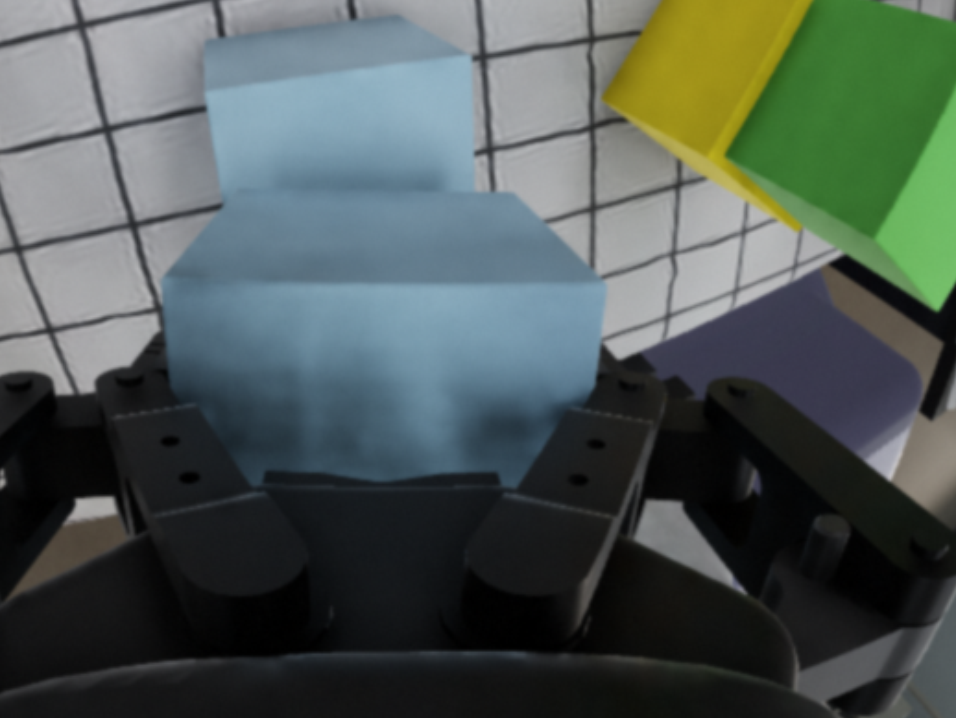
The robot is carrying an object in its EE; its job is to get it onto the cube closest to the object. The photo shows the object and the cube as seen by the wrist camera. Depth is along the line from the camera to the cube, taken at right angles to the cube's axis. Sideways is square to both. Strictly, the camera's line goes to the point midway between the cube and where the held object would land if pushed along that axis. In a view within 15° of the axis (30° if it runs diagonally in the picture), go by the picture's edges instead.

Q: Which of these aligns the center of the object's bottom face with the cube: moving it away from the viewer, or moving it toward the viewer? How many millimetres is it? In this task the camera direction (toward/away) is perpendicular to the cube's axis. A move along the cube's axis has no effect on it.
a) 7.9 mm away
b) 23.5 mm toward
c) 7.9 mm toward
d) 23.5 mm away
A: b
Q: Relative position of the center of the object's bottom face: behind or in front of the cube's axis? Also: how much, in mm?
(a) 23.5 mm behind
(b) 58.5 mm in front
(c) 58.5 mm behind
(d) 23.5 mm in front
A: a
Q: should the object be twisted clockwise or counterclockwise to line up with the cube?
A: counterclockwise
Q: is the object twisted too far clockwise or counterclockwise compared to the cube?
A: clockwise
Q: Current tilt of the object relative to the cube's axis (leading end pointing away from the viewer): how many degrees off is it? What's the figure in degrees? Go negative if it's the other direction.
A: 15
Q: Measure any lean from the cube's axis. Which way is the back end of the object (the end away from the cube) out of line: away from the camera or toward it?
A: Toward it
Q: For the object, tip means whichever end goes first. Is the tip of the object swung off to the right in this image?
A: Yes.
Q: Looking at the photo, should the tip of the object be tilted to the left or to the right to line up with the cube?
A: To the left.
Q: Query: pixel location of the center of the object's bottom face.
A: (374, 322)
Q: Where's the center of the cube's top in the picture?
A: (354, 197)
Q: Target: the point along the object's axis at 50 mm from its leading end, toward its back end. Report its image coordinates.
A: (378, 420)
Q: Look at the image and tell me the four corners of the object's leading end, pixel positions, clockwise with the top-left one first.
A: (236, 186), (515, 191), (496, 435), (247, 433)
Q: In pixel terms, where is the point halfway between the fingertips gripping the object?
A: (377, 352)
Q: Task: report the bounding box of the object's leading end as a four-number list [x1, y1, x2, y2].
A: [236, 186, 515, 435]
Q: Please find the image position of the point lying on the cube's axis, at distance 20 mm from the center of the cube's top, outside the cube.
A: (371, 229)
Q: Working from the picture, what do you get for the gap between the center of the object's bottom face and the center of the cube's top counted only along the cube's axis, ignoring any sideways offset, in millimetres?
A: 23.3 mm
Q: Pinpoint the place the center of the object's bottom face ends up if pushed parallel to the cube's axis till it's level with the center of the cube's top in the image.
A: (355, 278)
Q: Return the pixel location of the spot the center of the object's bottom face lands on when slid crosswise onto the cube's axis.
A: (374, 235)
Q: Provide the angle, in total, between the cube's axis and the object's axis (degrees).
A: 17°
